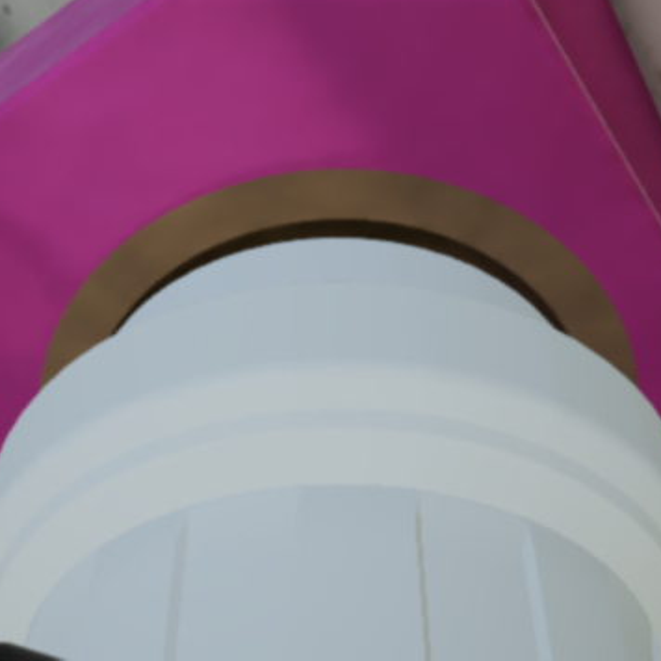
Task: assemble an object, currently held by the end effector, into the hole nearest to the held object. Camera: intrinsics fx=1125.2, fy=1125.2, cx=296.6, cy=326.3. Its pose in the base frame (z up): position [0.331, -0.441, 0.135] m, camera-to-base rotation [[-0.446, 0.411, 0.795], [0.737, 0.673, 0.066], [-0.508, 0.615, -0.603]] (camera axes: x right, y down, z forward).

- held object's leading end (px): (334, 437)
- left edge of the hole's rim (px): (90, 446)
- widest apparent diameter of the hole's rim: 499 px
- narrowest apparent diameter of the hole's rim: 387 px
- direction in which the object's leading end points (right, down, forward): [0.02, -0.64, 0.77]
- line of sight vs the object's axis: 45°
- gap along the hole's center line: 3.6 mm
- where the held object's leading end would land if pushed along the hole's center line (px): (334, 418)
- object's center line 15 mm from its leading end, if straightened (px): (338, 528)
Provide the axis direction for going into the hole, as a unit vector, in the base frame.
[0.43, -0.32, -0.85]
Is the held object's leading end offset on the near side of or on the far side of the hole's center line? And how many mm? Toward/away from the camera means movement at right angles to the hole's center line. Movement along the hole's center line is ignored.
near side, 3.0 mm
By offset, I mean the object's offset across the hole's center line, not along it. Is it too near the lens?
Yes
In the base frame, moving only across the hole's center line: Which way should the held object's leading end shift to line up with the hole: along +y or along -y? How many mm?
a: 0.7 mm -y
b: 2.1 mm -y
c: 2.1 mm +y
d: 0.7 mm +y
c
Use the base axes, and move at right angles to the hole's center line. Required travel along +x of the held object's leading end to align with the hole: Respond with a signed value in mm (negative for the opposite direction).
2.2
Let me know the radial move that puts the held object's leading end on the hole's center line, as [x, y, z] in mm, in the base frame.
[2.2, 2.1, 0.3]
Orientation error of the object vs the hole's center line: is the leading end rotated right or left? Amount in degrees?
right, 1°
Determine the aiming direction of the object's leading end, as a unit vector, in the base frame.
[0.34, -0.37, -0.87]
